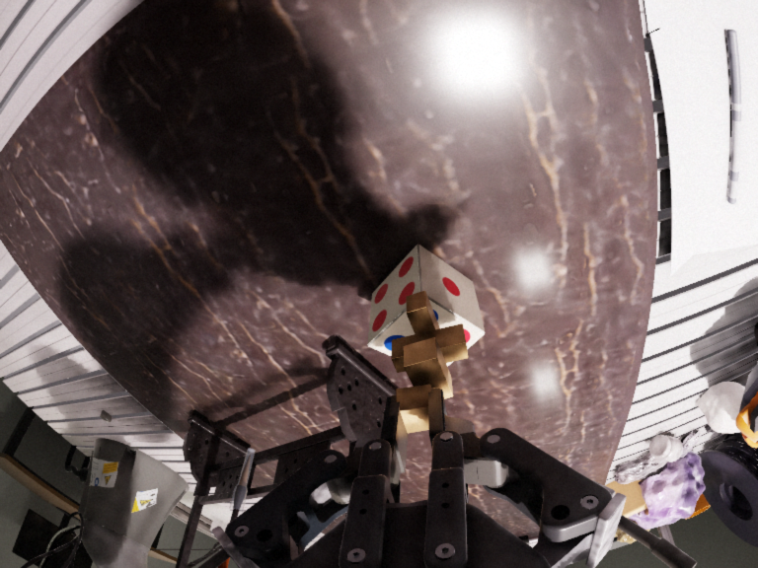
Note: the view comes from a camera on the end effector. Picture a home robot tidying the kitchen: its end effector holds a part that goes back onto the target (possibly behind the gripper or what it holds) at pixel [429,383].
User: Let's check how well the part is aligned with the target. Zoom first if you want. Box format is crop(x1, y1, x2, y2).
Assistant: crop(360, 330, 490, 460)
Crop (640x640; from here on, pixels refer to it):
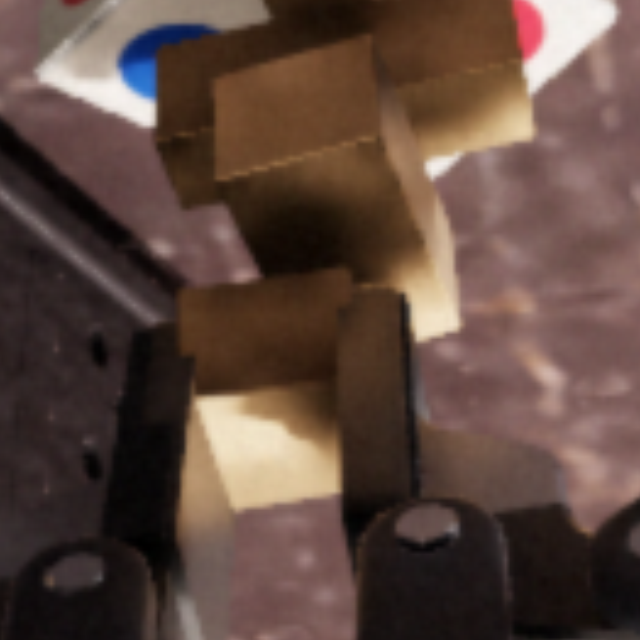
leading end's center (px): [283, 332]
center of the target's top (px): [344, 264]
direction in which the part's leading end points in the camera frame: [0.03, -0.55, 0.83]
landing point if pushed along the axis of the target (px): [281, 289]
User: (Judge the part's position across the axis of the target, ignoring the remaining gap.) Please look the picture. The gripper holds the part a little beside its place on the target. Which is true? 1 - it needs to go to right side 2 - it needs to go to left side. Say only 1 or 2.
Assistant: 1
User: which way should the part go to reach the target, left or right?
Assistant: right
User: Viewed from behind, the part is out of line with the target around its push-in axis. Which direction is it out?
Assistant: Clockwise
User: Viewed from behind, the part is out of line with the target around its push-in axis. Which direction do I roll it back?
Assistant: Counterclockwise
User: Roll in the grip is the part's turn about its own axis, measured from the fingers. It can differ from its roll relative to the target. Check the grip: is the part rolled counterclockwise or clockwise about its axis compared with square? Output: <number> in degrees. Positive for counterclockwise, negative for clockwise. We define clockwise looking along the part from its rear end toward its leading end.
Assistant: 3
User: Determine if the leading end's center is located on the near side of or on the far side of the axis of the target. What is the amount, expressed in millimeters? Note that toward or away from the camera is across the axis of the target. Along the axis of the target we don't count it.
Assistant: 4 mm to the far side
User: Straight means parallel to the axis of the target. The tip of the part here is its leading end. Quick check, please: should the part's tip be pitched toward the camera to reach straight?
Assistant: Yes
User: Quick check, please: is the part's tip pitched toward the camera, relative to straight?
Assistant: No
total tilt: 4°
